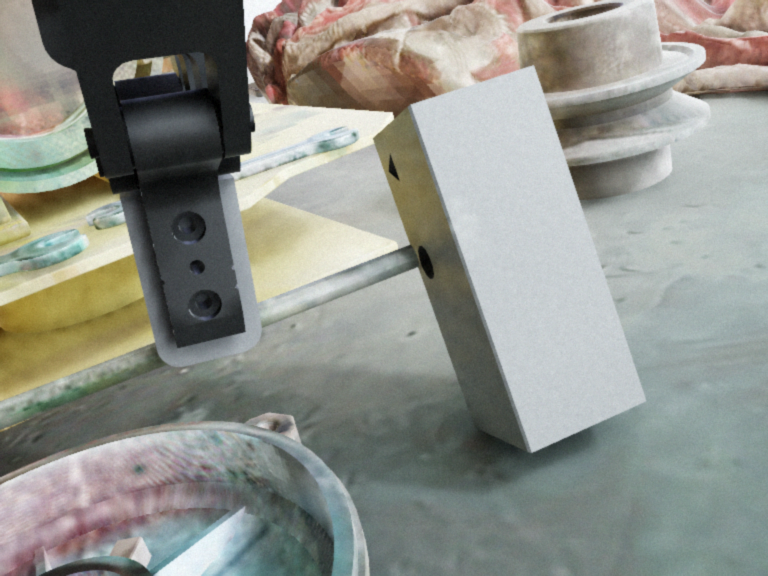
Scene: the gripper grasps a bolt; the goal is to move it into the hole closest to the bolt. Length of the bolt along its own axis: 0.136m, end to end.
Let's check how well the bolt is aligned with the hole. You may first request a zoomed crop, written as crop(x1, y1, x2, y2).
crop(290, 180, 440, 330)
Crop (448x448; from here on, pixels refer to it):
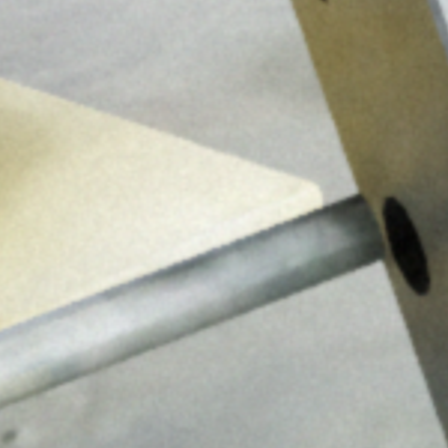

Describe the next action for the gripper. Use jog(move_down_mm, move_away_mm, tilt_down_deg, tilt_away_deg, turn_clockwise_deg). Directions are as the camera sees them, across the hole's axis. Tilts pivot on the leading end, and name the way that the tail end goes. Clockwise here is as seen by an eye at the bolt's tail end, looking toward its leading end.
jog(2.5, -1.7, -1, -1, 0)
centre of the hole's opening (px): (406, 246)
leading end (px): (369, 226)
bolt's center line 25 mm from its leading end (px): (77, 339)
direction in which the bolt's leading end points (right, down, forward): [0.91, -0.36, 0.21]
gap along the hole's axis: 1.7 mm
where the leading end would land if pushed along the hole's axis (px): (389, 219)
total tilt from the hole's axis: 1.1 degrees
